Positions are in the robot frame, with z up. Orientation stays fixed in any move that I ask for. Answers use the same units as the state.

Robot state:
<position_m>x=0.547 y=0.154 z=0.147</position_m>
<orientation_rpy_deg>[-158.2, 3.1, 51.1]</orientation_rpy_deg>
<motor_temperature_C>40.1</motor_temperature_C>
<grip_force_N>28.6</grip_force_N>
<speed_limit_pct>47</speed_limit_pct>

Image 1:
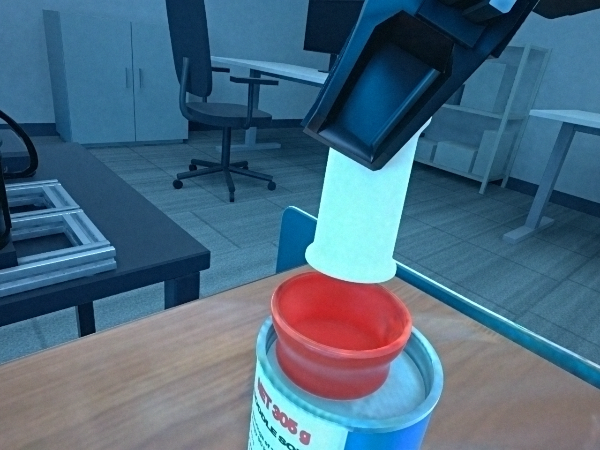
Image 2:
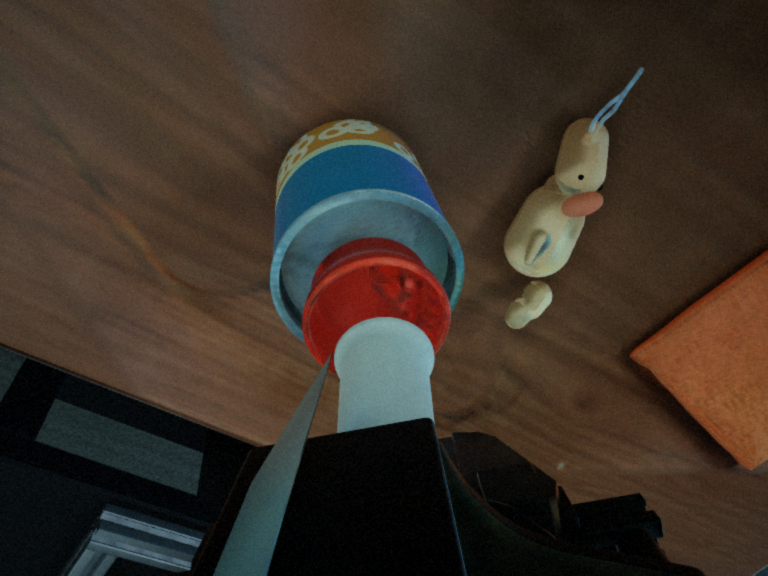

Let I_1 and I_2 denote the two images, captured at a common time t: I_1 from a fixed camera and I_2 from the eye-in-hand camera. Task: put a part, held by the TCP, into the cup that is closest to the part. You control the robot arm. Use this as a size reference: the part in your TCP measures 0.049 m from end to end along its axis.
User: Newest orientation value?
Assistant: [-158.2, 3.1, 51.1]
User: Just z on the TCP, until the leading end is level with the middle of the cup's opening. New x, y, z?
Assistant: x=0.547 y=0.154 z=0.131
